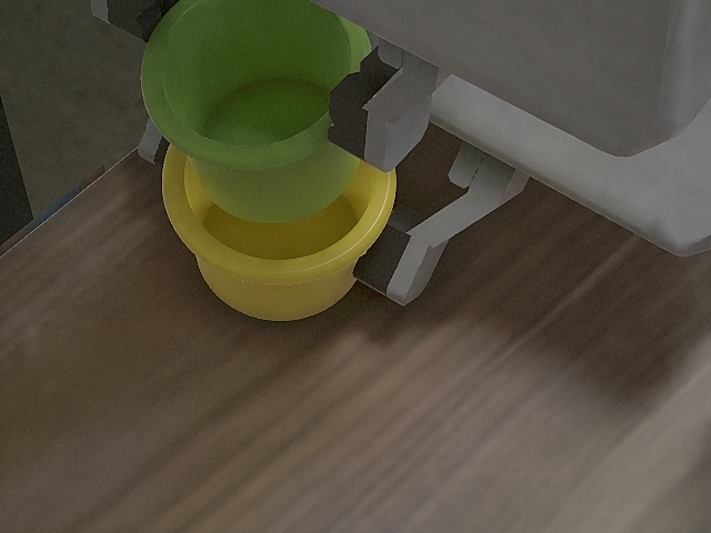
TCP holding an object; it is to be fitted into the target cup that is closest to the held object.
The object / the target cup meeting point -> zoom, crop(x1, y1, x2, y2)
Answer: crop(110, 0, 470, 360)
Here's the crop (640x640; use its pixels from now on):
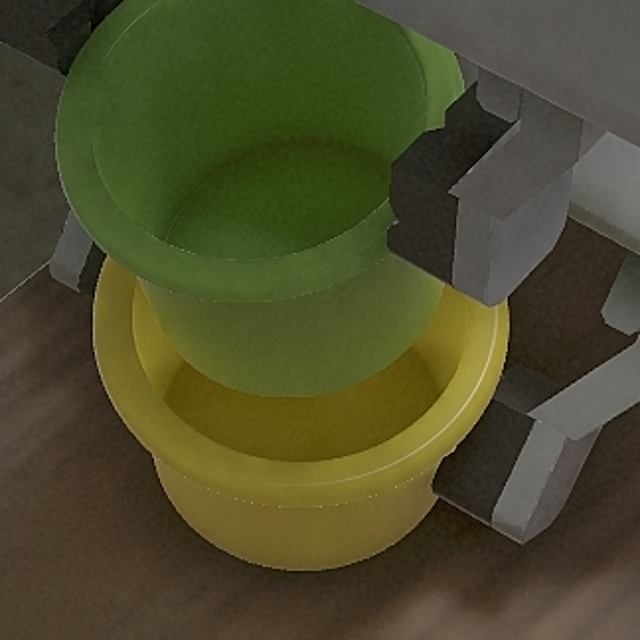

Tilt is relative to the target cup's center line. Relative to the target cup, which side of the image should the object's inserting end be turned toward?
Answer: Left

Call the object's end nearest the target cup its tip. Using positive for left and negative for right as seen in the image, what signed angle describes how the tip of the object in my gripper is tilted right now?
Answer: -7°

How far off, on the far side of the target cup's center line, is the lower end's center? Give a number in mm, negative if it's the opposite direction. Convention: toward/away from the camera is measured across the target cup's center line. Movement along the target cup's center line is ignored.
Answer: 4.0

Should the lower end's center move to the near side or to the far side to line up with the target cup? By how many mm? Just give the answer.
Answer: Near side, 4.0 mm
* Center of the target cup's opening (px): (300, 310)
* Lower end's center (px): (298, 267)
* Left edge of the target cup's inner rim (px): (130, 316)
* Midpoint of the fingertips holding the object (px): (260, 144)
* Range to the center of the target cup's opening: 46.4 cm
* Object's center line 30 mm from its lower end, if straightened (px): (294, 145)
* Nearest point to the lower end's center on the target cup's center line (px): (300, 294)
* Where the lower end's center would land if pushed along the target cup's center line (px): (299, 284)
